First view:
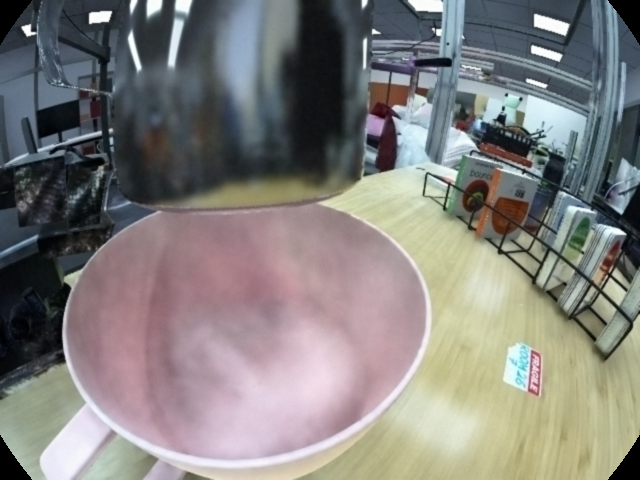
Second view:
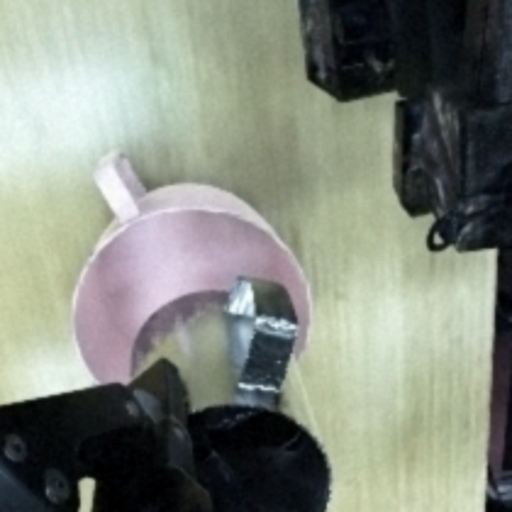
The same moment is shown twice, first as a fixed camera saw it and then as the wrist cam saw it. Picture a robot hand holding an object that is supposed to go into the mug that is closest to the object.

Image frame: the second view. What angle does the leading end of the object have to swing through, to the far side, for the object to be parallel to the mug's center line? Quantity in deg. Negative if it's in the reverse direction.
0

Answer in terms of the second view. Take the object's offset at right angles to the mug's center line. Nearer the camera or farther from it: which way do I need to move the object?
Nearer the camera.

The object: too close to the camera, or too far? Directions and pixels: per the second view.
Too far

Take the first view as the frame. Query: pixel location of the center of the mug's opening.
(238, 262)

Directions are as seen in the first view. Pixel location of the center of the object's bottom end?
(240, 167)

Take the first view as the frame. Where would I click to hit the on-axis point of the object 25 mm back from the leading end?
(241, 87)

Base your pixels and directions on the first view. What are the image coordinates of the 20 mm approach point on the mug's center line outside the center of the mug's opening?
(233, 205)

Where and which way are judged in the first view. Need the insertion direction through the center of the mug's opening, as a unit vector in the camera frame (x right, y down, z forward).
[-0.09, 0.87, 0.49]

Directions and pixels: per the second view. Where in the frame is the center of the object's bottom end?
(210, 362)

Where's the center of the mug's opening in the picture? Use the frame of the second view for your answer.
(191, 324)

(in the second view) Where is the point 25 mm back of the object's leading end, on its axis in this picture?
(215, 391)

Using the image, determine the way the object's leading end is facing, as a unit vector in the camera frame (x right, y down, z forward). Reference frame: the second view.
[-0.01, -0.34, 0.94]

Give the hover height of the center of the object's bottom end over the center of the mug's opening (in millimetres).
29

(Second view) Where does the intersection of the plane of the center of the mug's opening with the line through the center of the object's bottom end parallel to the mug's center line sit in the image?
(206, 333)

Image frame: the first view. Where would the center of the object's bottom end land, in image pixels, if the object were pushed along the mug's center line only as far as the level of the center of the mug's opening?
(243, 246)
